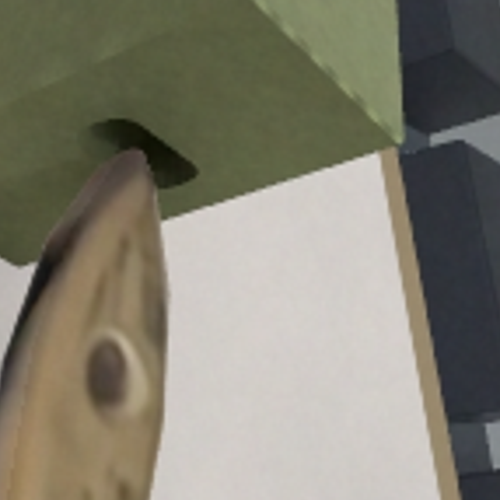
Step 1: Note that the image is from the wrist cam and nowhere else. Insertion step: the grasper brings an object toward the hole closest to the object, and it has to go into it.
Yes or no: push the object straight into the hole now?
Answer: No. Swing the object's tail end 2° right and 4° to the far side, pivoting on its leading end. Move the object 3.4 mm to the far side. Then guide it straight in.
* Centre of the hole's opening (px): (137, 156)
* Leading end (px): (129, 155)
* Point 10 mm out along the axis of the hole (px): (130, 219)
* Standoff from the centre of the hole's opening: 2.1 mm
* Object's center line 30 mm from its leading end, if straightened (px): (105, 366)
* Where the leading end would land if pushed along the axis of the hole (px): (131, 142)
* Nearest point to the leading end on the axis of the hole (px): (135, 169)
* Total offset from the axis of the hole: 3.6 mm
